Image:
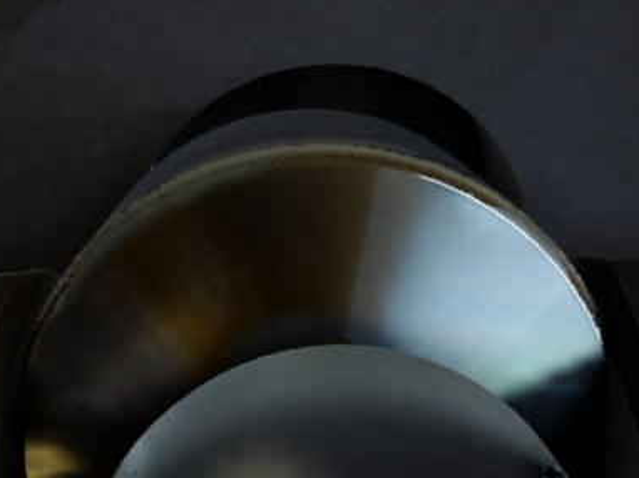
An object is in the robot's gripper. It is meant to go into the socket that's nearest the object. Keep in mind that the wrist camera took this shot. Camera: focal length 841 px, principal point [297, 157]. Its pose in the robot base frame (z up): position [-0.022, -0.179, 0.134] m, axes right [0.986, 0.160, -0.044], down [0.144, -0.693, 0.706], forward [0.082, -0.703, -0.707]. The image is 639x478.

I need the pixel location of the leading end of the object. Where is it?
[308, 330]
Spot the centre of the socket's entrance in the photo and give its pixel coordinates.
[329, 257]
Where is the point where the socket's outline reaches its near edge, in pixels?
[309, 64]
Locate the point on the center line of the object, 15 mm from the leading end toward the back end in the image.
[319, 418]
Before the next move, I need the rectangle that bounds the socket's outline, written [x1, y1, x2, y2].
[130, 64, 526, 422]
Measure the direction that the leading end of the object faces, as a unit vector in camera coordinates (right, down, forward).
[-0.04, -0.16, 0.99]
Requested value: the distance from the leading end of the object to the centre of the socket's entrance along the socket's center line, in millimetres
11
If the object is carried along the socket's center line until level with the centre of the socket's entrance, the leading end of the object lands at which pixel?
[303, 265]
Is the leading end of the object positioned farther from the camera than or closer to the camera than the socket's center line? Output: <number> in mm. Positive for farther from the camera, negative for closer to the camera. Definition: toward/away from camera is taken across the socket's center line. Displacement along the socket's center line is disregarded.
0
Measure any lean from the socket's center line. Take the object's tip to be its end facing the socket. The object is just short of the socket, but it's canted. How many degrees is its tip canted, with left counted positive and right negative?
+2°
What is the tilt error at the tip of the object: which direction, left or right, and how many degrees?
Left, 2°
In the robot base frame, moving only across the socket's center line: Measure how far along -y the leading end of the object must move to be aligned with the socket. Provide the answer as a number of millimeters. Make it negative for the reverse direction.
-1
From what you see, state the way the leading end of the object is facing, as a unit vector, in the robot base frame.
[0.02, -0.59, -0.81]
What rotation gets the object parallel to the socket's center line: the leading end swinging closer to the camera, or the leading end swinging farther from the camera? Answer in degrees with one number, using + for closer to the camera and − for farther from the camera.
10
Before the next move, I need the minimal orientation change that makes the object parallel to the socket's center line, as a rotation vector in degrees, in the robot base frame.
[10, 1, -1]
